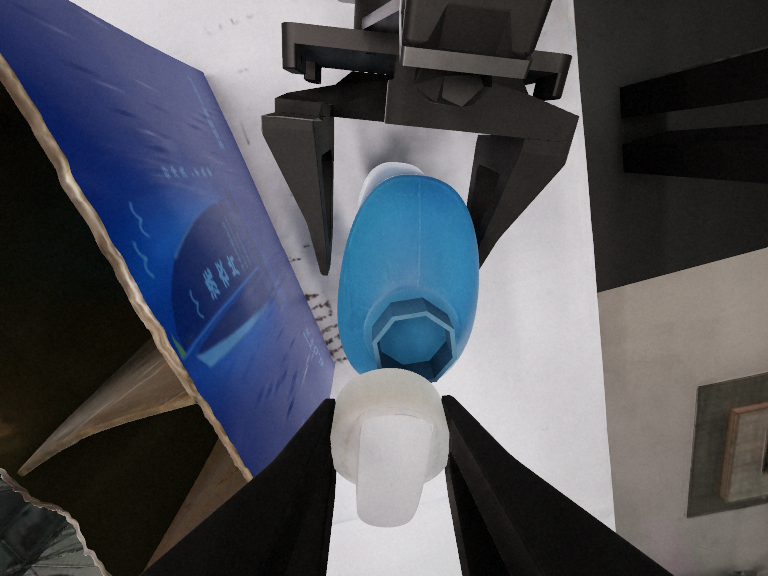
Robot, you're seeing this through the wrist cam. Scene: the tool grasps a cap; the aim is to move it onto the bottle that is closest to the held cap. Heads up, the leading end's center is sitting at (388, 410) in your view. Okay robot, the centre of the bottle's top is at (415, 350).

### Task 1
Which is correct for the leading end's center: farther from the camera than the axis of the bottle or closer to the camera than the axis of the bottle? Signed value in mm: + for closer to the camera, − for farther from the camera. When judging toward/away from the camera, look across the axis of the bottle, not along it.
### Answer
-13.6
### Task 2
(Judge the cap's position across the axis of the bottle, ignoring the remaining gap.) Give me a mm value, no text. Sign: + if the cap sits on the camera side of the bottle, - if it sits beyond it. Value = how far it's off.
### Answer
-13.6
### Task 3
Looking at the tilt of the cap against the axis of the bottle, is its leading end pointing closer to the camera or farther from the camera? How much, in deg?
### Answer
5 degrees closer
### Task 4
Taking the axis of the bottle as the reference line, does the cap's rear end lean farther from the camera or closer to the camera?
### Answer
Farther
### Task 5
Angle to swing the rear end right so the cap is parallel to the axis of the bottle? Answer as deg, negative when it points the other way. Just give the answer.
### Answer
1
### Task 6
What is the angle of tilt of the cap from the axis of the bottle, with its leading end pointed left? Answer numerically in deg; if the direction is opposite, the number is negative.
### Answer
-1
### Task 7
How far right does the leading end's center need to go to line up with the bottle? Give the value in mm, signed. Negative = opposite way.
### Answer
10.2
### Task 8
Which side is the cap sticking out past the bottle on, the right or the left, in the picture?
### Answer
left
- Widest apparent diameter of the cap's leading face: 108 px
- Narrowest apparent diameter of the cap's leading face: 81 px
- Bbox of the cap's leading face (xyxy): [334, 367, 442, 448]
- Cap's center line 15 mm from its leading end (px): (390, 454)
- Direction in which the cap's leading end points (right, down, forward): [-0.02, -0.44, 0.90]
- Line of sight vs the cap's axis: 45 degrees
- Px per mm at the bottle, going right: 3.3
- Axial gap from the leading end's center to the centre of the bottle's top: 9.0 mm
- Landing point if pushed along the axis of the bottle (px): (387, 391)
